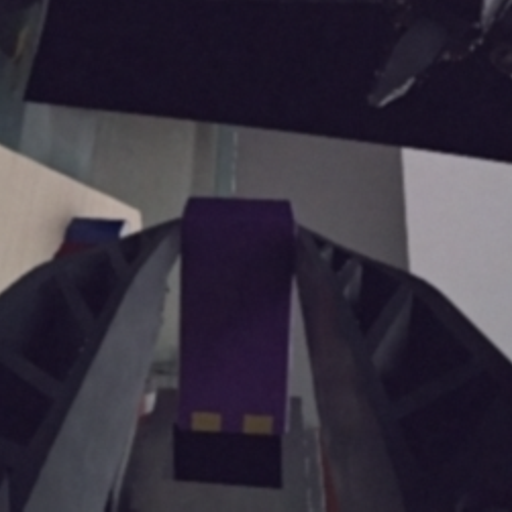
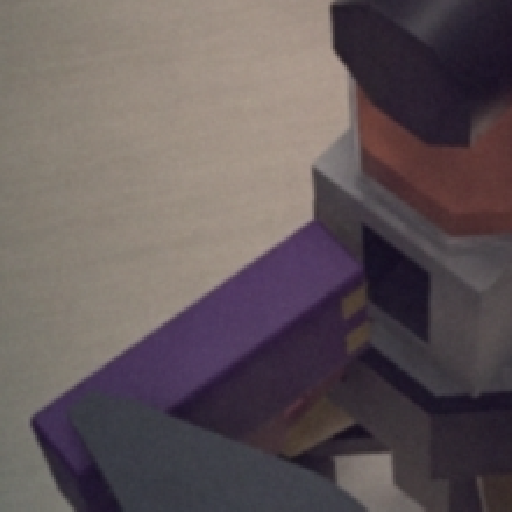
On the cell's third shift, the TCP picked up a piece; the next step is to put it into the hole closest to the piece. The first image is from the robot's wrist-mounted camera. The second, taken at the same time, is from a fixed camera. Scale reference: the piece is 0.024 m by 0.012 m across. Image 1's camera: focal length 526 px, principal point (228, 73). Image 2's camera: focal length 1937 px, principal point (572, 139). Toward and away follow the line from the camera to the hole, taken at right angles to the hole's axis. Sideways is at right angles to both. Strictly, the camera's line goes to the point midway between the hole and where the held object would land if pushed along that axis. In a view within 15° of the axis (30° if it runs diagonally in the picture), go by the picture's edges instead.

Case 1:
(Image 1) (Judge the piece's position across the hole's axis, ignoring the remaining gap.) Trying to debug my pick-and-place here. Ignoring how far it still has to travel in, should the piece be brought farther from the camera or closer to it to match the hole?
Closer
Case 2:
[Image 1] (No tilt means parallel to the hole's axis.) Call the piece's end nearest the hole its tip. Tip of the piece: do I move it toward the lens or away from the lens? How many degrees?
Away from the lens, 9°
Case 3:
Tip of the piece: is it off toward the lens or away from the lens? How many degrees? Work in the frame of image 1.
Toward the lens, 9°
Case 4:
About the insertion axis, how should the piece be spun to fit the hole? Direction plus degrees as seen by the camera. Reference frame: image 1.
CW 2°
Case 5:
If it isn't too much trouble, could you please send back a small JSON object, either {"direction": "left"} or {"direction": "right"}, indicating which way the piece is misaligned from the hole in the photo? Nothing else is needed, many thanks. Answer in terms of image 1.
{"direction": "right"}
